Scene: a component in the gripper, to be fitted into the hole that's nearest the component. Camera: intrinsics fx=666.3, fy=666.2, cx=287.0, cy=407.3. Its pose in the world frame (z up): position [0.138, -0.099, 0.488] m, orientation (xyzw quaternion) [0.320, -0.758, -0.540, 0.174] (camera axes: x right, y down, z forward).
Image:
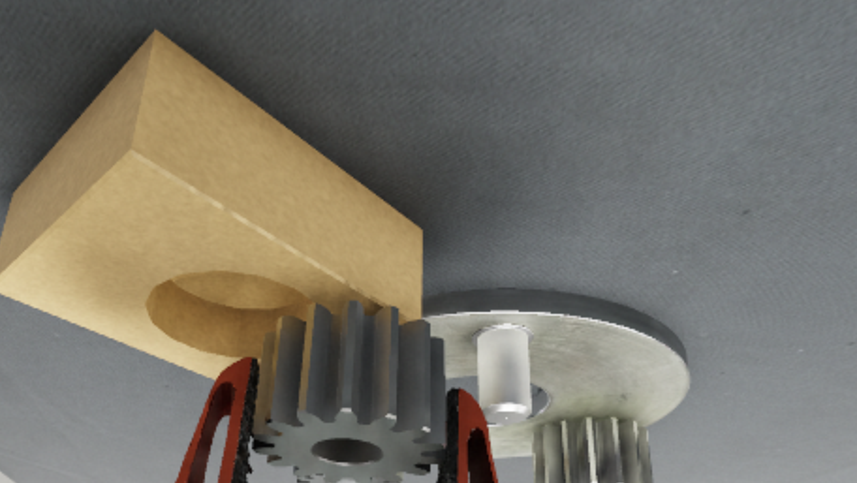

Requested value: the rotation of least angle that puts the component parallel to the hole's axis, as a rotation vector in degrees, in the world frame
[-3, -4, 0]
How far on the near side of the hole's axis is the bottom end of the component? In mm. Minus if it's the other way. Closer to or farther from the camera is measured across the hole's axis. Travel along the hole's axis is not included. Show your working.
Leading end at [353, 351], hole at [235, 320]
Gap along the axis ≈ 7.0 mm
Pushed straight in, it lands at [354, 325]
Its miss has a component of 5.5 px to the near side
Scale that way ≈ 1.99 px/mm
Offset = 5.5 / 1.99 = 2.8 mm
So: 2.8
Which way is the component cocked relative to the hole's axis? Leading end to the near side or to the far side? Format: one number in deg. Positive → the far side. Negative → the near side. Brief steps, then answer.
If it were straight, the component would be seen about 64° from end-on
It's seen about 60° from end-on
Its back end leans 64 - 60 = 4° to the near side, so its leading end points to the far side
So: 4
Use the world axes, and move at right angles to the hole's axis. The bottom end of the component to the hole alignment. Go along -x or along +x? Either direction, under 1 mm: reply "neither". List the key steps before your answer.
Move right ≈ -28.3 mm, along [-0.76, -0.65, 0.00]
Move to the far side ≈ 2.8 mm, along [-0.65, 0.76, 0.00]
x: -28.3 × -0.76 + 2.8 × -0.65 = 19.7 mm
So: +x
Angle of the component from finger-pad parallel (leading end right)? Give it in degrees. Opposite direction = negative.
-1
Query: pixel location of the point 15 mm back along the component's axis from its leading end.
[349, 409]
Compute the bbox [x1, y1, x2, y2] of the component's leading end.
[263, 299, 445, 392]
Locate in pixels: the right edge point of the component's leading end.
[443, 361]
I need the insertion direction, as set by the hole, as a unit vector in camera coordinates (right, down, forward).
[0.08, -0.93, 0.36]
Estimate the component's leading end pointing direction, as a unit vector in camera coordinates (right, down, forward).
[0.09, -0.90, 0.43]
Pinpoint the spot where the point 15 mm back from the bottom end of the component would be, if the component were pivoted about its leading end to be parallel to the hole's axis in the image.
[350, 412]
